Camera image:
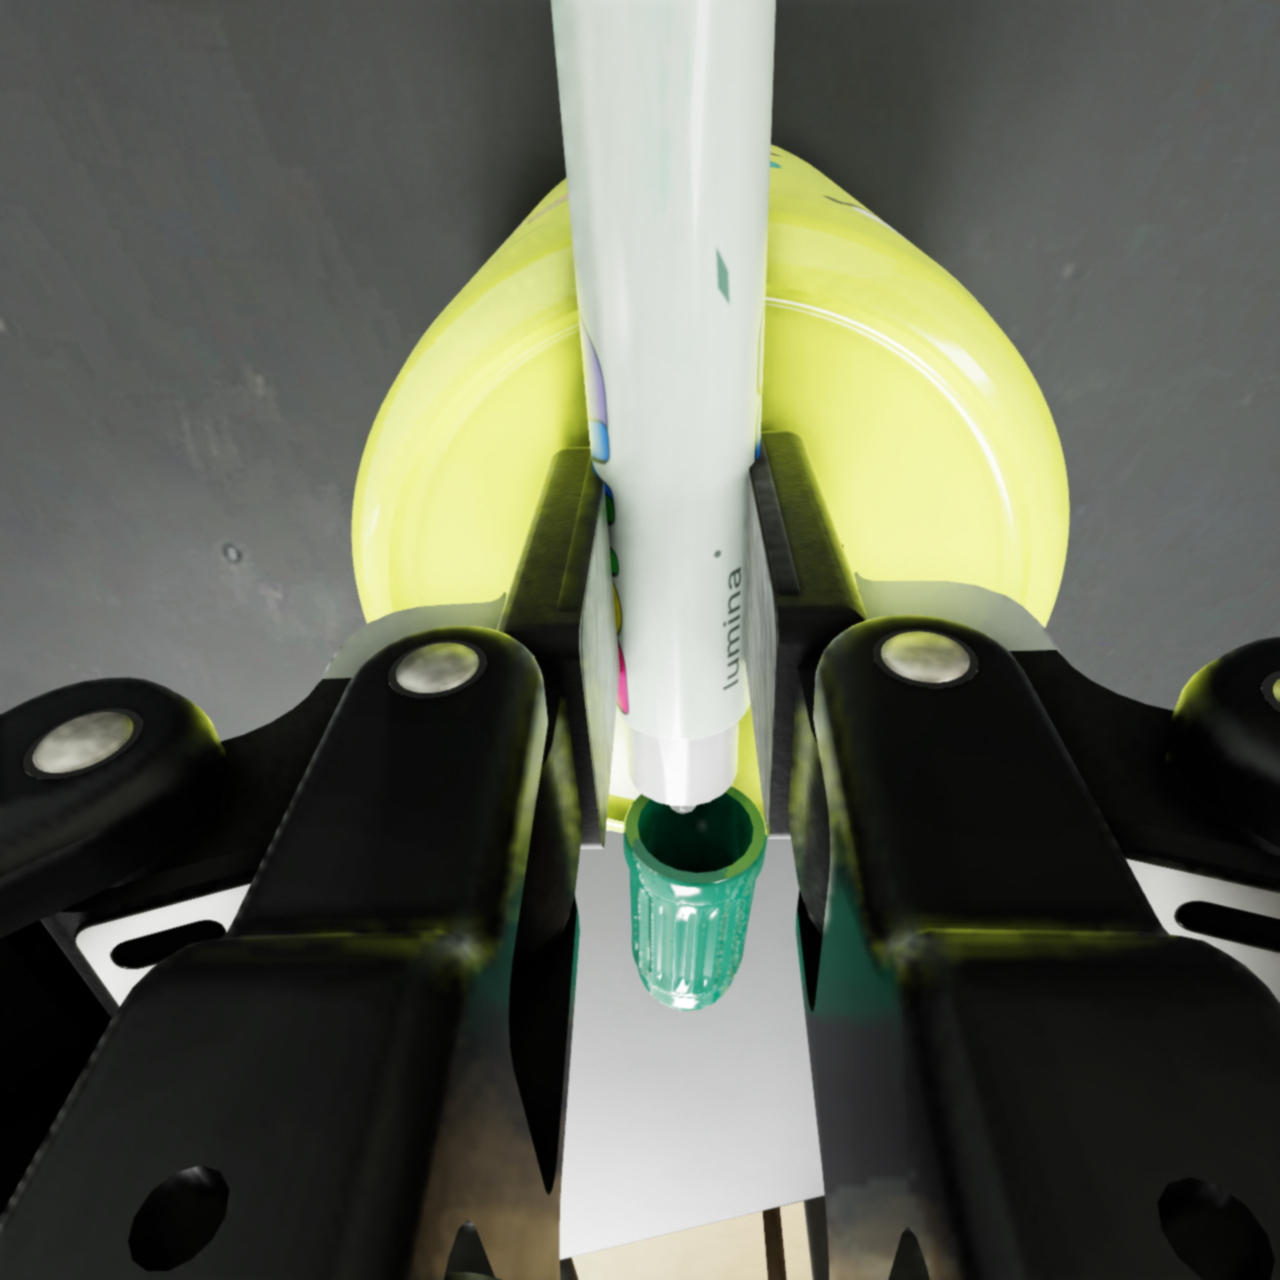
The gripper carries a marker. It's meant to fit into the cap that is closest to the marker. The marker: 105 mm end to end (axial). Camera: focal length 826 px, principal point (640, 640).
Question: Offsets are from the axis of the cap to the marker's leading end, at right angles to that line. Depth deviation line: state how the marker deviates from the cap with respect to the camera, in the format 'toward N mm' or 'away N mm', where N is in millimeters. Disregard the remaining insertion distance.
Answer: away 2 mm

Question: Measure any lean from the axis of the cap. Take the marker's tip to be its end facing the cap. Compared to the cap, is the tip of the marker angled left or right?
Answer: Right.

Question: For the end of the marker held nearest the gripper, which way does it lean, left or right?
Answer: left

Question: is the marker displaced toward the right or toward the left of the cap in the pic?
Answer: toward the left
